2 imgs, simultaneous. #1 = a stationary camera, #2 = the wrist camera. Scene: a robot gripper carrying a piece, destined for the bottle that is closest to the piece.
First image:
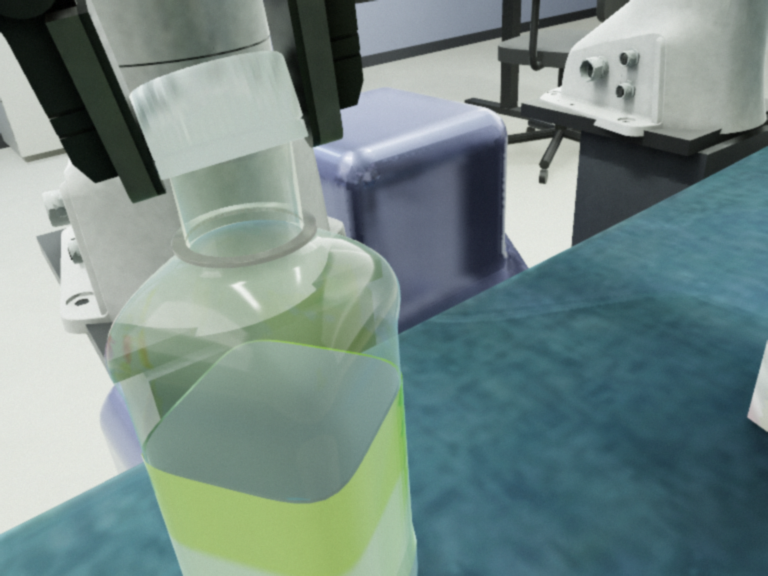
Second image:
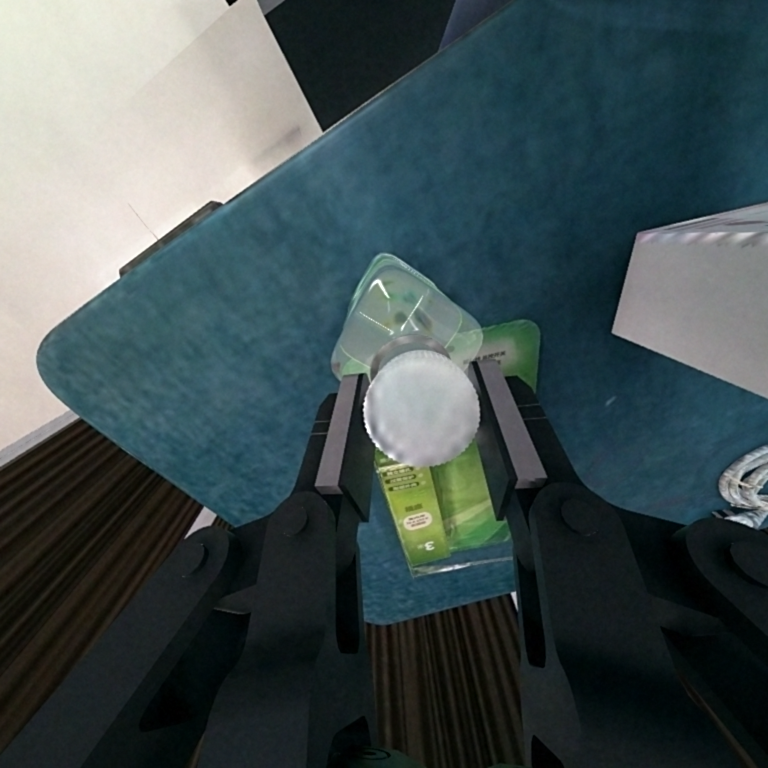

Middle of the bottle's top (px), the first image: (244, 229)
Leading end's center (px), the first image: (235, 158)

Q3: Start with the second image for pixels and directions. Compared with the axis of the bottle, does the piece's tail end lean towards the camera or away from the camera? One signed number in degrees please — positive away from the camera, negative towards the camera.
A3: -18
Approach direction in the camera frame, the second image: [-0.03, -0.50, 0.87]
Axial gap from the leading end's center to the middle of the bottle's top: 16.3 mm
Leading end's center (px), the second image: (420, 397)
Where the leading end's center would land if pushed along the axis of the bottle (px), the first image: (249, 229)
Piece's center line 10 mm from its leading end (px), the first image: (219, 110)
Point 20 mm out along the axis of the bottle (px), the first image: (227, 141)
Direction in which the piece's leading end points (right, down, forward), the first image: [0.28, 0.93, 0.25]
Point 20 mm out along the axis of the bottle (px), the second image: (419, 403)
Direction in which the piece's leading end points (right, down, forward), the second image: [0.13, -0.23, 0.96]

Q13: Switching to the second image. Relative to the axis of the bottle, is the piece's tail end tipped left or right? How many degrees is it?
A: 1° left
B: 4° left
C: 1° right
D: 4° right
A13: B

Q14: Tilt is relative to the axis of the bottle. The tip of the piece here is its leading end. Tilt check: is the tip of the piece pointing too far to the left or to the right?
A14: right
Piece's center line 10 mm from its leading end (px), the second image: (420, 407)
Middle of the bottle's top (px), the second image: (411, 374)
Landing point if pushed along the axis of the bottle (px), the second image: (413, 375)

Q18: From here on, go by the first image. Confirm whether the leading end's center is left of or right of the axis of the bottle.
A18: Right

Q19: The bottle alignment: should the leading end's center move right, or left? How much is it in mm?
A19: 0.9 mm left
